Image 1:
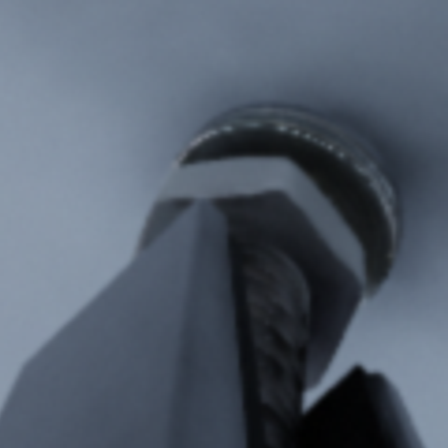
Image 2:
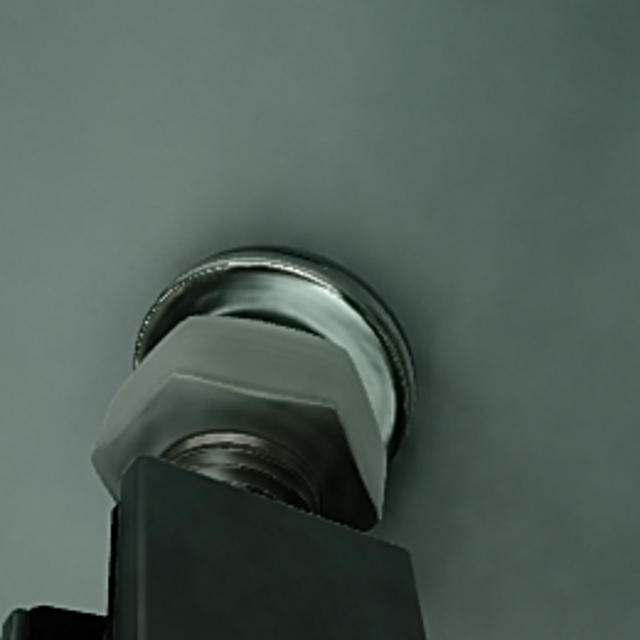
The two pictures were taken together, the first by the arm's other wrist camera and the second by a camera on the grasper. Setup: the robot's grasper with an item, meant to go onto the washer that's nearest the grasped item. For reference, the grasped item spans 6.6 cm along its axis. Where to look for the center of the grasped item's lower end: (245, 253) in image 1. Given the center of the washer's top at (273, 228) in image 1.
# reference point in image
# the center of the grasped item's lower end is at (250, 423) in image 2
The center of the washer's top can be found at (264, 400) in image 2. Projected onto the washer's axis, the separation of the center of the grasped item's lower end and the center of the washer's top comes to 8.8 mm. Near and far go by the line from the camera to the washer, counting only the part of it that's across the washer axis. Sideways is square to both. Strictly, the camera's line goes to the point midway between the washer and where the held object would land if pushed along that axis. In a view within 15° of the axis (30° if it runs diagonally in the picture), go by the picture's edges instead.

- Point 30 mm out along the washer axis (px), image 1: (216, 366)
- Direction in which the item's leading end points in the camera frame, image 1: [0.16, -0.24, 0.96]
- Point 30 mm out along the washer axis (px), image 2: (183, 546)
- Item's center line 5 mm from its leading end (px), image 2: (244, 452)
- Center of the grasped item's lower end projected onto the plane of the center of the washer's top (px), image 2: (270, 385)
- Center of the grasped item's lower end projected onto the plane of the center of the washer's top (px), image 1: (260, 219)

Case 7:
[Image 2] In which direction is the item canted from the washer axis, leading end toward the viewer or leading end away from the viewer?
Toward

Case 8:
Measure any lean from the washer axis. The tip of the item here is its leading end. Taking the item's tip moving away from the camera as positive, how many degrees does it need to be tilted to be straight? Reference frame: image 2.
4°

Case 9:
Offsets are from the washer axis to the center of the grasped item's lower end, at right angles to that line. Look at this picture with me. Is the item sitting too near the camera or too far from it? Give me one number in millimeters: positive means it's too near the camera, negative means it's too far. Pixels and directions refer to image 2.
+2 mm

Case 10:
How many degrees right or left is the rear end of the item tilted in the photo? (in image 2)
11° right.

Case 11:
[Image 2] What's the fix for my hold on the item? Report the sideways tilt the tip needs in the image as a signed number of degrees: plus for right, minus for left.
11°

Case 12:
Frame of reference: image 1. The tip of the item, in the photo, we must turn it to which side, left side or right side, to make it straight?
right

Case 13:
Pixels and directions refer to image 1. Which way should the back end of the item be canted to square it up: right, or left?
It should be canted left.
